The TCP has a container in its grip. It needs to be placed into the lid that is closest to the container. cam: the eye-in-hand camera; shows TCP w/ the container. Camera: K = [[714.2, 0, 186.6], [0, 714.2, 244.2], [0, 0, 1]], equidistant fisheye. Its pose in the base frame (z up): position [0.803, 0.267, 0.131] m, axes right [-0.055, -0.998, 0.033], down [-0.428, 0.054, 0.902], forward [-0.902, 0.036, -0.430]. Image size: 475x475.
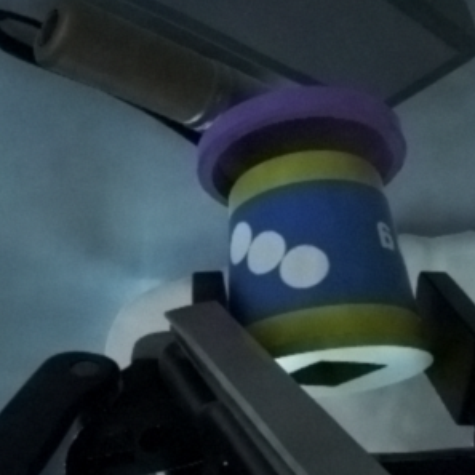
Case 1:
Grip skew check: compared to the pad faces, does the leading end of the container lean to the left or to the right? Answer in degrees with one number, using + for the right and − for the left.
-2
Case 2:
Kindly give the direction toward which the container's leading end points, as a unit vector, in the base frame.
[0.02, 0.01, -1.00]
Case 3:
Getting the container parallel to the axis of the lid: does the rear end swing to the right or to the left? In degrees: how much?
left, 1°
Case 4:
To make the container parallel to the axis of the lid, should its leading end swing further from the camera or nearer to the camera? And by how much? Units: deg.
further, 1°
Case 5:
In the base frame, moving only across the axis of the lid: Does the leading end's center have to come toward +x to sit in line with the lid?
yes
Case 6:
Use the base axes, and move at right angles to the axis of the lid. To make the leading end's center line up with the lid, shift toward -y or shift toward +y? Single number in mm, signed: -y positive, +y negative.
-0.7
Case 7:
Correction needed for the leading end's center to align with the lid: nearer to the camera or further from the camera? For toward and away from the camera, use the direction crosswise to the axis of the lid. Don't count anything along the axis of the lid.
nearer
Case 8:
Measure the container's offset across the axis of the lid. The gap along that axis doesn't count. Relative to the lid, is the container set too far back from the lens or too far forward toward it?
Too far back from the lens, 5.7 mm.
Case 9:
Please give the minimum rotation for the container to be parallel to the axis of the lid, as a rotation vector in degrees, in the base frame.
[-1, 1, 0]
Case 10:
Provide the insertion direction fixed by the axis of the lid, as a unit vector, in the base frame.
[0.00, 0.00, -1.00]
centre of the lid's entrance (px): (302, 169)
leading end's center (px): (304, 188)
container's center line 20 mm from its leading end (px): (314, 263)
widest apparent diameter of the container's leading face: 153 px
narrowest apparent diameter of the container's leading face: 71 px
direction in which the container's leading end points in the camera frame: [-0.05, -0.91, 0.41]
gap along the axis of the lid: 2.2 mm
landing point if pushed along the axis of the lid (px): (303, 181)
